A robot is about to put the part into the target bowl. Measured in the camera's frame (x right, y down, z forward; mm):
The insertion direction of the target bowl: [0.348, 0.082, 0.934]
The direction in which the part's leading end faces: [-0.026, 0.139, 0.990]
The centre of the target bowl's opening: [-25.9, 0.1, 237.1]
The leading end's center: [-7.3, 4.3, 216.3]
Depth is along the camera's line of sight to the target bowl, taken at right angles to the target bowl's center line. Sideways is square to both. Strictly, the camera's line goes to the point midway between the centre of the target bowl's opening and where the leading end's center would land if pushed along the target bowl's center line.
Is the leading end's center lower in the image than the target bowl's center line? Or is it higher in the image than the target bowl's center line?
Lower

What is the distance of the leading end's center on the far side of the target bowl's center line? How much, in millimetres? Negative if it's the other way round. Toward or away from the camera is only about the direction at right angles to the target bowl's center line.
-25

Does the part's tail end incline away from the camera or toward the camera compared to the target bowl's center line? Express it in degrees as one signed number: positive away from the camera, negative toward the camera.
-21

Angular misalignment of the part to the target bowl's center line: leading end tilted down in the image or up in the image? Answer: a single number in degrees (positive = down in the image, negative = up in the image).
+7
